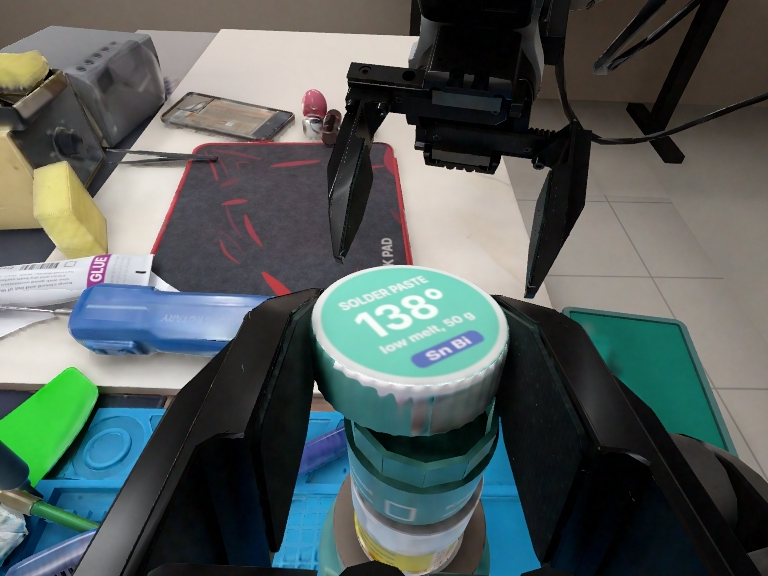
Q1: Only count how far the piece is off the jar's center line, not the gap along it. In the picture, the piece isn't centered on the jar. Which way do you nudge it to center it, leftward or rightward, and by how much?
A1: Rightward, 4.8 mm
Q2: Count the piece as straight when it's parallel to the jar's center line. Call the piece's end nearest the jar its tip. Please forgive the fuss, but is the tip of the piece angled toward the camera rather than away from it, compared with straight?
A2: Yes
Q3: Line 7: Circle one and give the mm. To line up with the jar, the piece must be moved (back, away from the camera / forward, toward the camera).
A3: Forward, toward the camera, 2.8 mm
